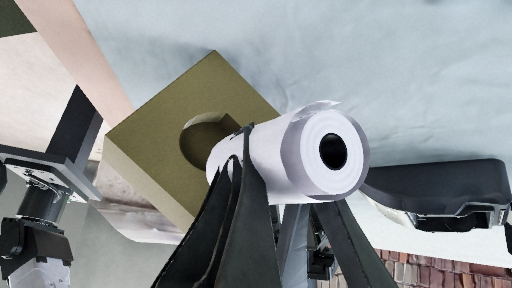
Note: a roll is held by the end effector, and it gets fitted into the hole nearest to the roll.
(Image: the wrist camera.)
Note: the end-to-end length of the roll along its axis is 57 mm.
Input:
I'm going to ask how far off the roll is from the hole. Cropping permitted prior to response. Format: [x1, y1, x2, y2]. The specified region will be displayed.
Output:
[80, 28, 340, 288]
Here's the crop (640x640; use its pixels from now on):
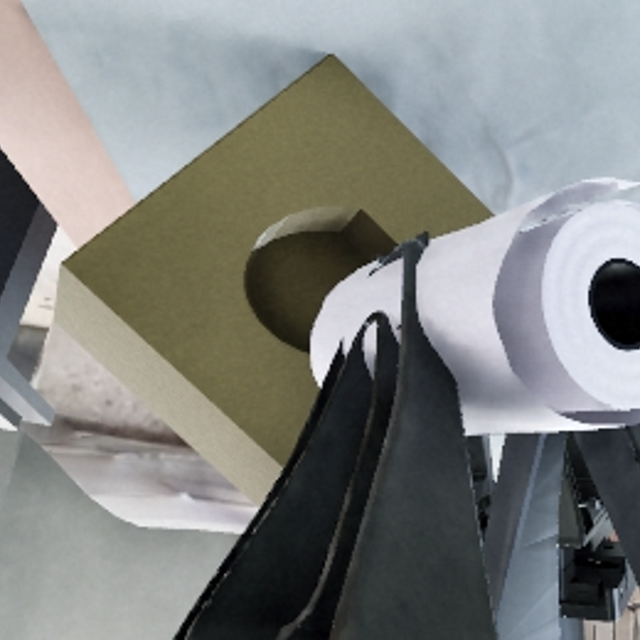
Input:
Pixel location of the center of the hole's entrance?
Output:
(335, 282)
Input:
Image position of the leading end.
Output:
(404, 347)
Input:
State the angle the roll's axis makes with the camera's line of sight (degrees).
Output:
29 deg
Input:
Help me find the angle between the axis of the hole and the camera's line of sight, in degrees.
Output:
28 deg
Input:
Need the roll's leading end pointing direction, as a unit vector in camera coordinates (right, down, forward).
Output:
[-0.50, 0.17, 0.85]
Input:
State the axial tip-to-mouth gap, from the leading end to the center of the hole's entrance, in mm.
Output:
27 mm
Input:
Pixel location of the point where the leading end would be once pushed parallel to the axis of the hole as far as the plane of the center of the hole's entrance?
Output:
(354, 378)
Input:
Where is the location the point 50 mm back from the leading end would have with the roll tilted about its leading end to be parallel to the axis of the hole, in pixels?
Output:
(555, 251)
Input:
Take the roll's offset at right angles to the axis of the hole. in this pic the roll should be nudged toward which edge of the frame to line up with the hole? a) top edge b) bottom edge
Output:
a
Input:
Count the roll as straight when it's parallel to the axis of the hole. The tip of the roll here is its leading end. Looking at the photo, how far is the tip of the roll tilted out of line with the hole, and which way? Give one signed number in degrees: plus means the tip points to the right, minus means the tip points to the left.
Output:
-4°
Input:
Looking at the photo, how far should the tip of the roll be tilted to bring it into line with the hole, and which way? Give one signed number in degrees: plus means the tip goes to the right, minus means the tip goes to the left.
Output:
4°
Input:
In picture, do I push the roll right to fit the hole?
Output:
No
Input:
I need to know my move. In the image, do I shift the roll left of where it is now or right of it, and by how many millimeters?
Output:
Left of it, 5 mm
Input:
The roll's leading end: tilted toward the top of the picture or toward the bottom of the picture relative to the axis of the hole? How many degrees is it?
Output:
up, 9 deg
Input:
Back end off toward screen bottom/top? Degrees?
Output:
Toward screen bottom, 9°
